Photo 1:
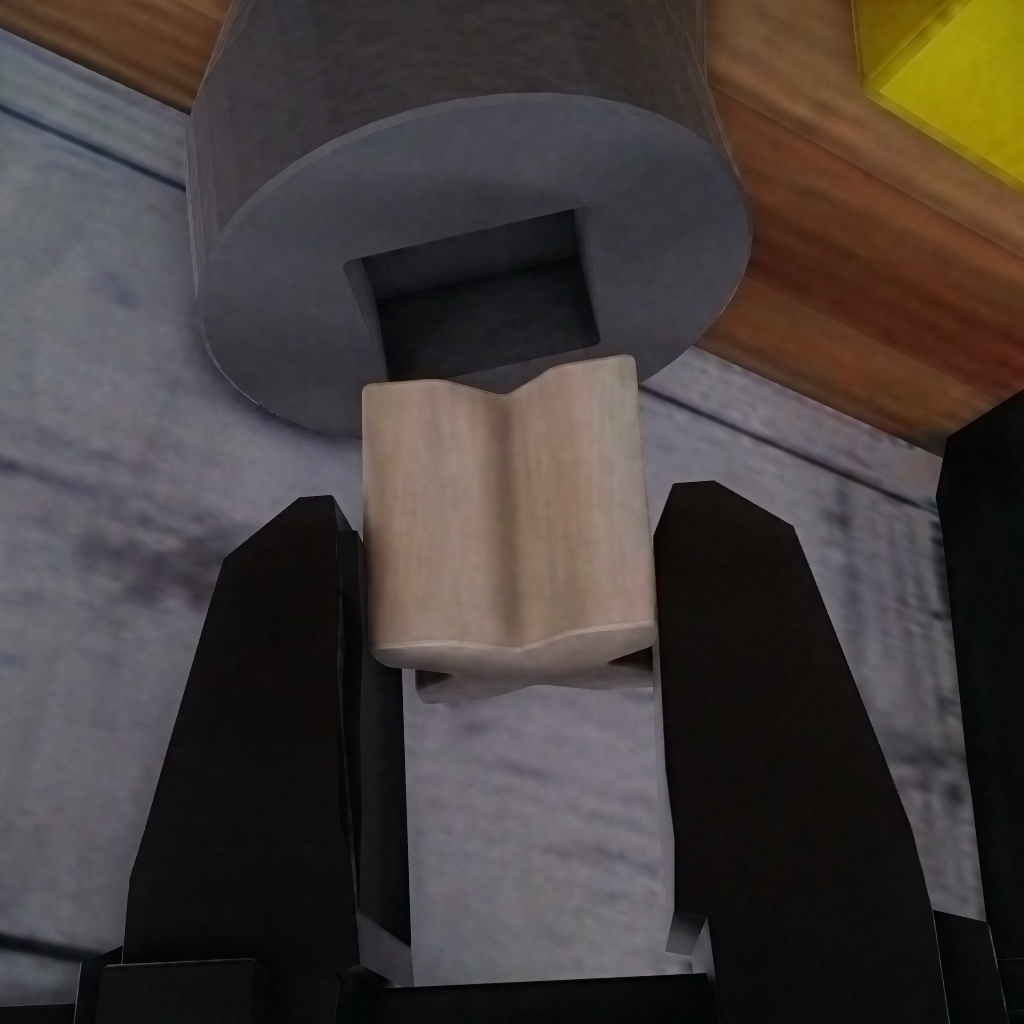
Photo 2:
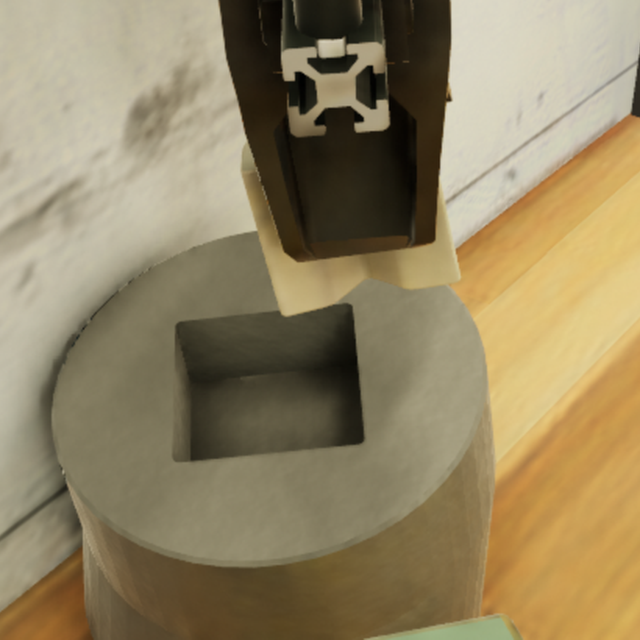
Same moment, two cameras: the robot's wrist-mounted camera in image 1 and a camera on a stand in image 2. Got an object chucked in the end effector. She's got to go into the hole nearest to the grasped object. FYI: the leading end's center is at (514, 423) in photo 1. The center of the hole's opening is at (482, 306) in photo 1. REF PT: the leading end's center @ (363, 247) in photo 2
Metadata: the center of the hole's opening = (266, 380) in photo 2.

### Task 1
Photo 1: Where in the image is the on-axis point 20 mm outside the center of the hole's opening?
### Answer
(512, 450)
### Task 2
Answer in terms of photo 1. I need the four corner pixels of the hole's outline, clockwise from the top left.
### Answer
(339, 260), (591, 204), (601, 345), (391, 390)
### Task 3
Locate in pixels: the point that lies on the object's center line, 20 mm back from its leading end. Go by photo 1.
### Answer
(524, 622)
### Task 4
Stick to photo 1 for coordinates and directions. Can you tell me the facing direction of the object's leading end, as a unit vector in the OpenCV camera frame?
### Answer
[-0.05, -0.94, 0.34]
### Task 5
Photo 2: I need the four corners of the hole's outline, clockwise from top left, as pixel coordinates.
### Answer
(175, 321), (354, 302), (364, 443), (171, 463)
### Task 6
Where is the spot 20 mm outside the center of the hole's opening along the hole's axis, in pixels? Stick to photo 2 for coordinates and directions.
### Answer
(245, 289)
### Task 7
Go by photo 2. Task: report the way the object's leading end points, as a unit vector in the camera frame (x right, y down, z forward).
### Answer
[0.23, 0.80, 0.55]
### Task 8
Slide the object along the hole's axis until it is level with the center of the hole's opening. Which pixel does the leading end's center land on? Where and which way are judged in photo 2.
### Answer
(382, 372)
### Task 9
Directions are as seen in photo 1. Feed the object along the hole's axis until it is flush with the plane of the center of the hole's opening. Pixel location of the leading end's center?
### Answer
(468, 210)
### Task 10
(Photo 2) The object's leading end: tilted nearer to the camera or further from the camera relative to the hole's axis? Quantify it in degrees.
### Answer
nearer, 9 degrees
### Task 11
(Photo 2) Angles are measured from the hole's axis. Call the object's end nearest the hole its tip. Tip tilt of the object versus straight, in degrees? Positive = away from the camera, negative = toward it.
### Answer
-9°
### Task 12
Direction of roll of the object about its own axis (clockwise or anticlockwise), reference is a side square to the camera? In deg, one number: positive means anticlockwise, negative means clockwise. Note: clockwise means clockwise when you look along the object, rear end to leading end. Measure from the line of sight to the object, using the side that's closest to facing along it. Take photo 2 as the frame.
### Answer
-4
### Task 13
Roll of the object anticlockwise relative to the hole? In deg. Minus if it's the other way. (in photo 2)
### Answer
3
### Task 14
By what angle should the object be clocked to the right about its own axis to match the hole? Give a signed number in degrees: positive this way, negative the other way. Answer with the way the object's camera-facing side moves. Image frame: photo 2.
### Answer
-3
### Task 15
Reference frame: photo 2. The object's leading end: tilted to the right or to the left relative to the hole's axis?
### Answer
right
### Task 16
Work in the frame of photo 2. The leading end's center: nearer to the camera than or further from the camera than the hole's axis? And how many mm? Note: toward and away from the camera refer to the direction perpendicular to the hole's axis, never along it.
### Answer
nearer, 2.7 mm
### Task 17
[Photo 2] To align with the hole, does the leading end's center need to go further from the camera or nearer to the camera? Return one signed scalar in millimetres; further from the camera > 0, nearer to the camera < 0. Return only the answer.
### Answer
2.7
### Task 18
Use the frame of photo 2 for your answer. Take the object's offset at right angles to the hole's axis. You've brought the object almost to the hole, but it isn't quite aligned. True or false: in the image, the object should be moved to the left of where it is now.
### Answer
True
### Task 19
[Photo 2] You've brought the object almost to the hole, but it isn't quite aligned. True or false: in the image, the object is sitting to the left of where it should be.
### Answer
False
